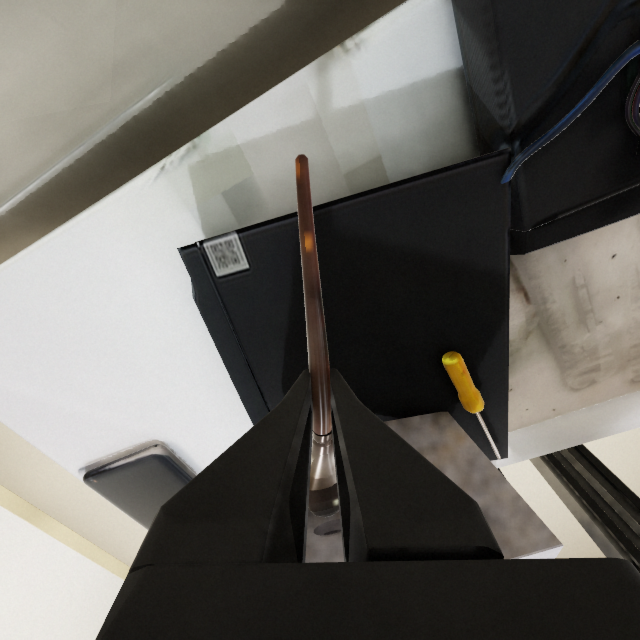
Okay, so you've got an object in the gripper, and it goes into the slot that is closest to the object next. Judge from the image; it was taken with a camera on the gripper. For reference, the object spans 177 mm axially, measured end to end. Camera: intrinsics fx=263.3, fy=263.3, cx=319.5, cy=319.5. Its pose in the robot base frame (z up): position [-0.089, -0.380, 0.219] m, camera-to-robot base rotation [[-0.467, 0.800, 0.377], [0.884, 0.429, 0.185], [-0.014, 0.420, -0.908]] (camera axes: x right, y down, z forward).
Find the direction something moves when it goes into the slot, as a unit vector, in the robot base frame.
[0.87, 0.49, 0.00]
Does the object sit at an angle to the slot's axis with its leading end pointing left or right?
right
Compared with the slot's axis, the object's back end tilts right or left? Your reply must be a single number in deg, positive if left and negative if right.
1.7
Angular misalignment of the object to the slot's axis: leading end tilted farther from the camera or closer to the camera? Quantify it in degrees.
0.8° farther
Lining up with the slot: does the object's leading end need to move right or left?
right
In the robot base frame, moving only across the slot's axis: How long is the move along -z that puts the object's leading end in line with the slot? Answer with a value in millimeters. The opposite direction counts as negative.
-3
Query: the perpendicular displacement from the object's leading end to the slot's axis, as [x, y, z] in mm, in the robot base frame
[-0.9, 1.7, 3.5]
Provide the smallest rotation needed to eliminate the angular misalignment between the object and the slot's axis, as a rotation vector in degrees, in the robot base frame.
[0, -1, -2]
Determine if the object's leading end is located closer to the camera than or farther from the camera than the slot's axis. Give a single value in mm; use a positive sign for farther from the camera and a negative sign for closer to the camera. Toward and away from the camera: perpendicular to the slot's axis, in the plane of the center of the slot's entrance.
3
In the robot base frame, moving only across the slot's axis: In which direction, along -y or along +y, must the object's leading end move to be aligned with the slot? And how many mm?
2 mm +y
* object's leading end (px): [328, 515]
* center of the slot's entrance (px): [332, 526]
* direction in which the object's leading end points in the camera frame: [0.05, 0.90, 0.43]
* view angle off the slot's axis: 27.0°
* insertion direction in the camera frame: [0.03, 0.91, 0.42]
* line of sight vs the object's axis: 27.9°
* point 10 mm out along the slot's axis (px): [332, 516]
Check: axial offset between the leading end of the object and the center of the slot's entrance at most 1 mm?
no
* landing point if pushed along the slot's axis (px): [329, 520]
